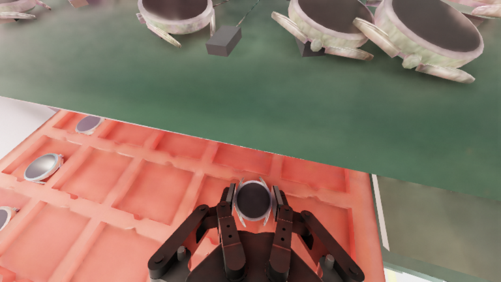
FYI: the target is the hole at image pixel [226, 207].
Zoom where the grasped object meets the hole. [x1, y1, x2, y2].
[180, 22, 440, 282]
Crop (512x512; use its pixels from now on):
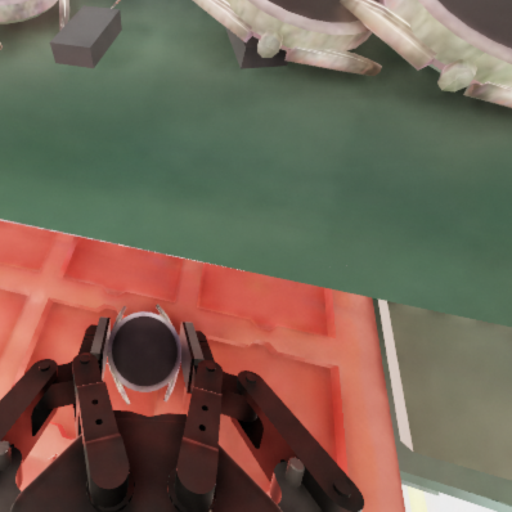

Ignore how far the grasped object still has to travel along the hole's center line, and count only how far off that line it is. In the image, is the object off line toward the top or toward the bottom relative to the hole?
Toward the top

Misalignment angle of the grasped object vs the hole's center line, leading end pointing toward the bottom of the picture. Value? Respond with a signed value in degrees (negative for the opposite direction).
-4

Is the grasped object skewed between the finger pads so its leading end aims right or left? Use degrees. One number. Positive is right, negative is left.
-1
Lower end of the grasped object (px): (143, 351)
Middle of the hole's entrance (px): (91, 364)
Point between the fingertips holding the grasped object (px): (145, 336)
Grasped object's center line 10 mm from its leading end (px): (144, 349)
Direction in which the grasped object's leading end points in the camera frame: [-0.05, 0.45, 0.89]
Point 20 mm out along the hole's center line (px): (84, 360)
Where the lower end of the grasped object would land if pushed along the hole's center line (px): (143, 352)
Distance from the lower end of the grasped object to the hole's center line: 0.035 m
